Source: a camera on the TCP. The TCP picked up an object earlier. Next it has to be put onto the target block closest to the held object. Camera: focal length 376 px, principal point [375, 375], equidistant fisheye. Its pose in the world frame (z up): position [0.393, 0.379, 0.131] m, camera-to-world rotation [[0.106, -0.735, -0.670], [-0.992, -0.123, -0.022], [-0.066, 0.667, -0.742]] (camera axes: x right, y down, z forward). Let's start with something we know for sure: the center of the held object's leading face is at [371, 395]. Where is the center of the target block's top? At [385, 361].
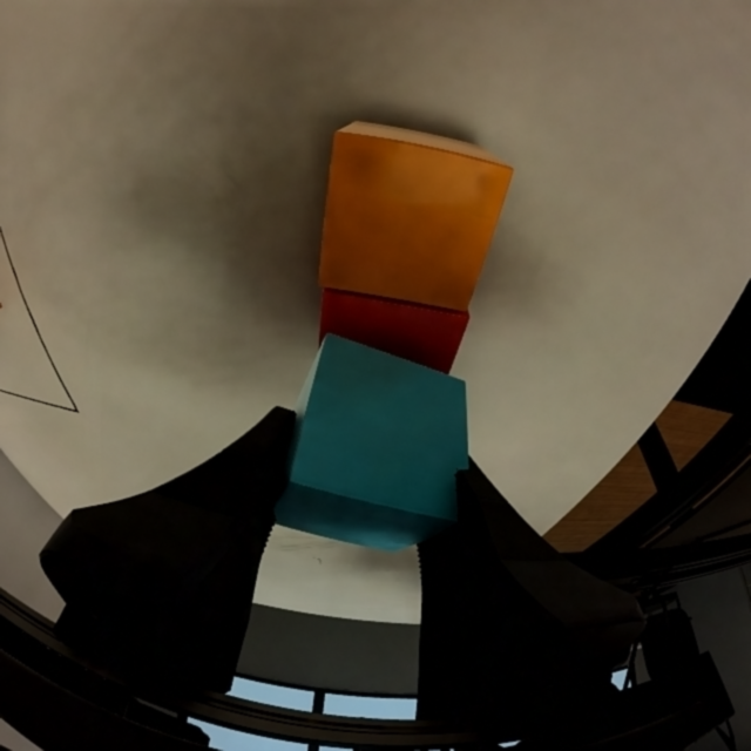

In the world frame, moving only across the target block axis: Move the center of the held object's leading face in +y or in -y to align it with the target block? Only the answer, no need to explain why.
-y
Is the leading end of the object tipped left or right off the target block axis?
right
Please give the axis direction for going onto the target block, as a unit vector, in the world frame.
[0.00, 0.00, -1.00]
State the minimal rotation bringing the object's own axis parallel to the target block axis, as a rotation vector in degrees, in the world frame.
[1, 10, 0]
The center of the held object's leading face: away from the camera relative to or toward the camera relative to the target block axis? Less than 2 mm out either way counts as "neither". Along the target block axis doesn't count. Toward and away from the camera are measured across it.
away
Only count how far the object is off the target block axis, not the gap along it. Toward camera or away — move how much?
8.9 mm toward the camera.
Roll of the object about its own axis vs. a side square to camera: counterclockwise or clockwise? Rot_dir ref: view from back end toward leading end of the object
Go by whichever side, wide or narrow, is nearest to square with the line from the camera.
clockwise
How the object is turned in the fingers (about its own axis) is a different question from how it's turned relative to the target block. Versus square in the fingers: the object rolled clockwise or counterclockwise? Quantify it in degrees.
clockwise, 10°
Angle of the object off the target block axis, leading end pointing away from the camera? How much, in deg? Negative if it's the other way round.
-10
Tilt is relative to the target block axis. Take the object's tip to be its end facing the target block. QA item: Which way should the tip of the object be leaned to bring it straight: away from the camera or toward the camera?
The tip should be leaned 10° away from the camera.
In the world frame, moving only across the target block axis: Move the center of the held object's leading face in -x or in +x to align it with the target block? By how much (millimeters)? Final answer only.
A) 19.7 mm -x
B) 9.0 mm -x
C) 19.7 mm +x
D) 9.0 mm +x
D
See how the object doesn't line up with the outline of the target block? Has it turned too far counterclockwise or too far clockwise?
clockwise
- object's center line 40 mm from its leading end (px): [353, 527]
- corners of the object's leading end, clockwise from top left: [325, 330], [466, 380], [404, 441], [293, 408]
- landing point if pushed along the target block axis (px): [373, 382]
